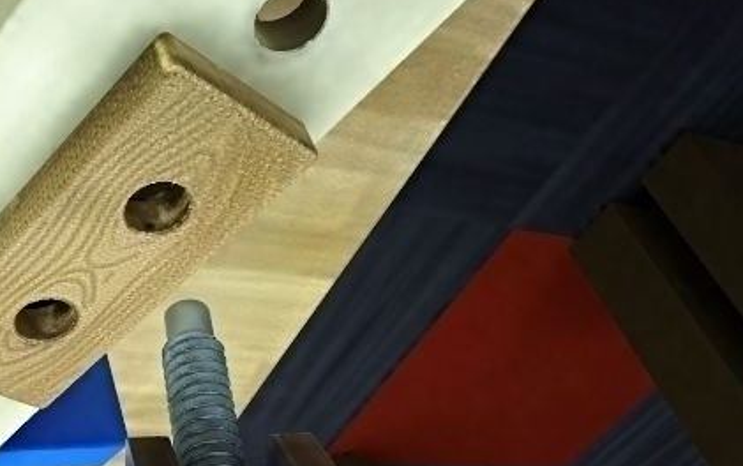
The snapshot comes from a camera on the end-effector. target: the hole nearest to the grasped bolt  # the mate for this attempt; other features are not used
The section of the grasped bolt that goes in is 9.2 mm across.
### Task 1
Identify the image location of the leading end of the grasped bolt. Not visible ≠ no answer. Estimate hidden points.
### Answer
(186, 312)

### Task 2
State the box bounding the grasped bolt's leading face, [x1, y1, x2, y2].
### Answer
[163, 297, 209, 327]

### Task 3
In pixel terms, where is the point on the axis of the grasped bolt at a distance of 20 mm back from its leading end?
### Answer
(200, 401)

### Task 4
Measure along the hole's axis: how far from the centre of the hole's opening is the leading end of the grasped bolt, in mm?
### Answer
25.7 mm

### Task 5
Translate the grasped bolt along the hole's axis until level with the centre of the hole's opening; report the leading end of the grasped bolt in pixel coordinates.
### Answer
(155, 217)

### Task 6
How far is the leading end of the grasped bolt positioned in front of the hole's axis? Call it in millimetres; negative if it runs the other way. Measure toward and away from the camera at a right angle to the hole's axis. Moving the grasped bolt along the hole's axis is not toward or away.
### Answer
-1.8

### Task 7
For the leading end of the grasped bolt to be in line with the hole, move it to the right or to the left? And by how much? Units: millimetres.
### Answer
0.9 mm right

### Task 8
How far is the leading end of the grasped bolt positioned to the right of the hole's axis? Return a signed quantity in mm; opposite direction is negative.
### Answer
-0.9

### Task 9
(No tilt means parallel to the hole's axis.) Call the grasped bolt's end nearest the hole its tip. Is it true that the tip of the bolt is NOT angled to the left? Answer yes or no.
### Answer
yes
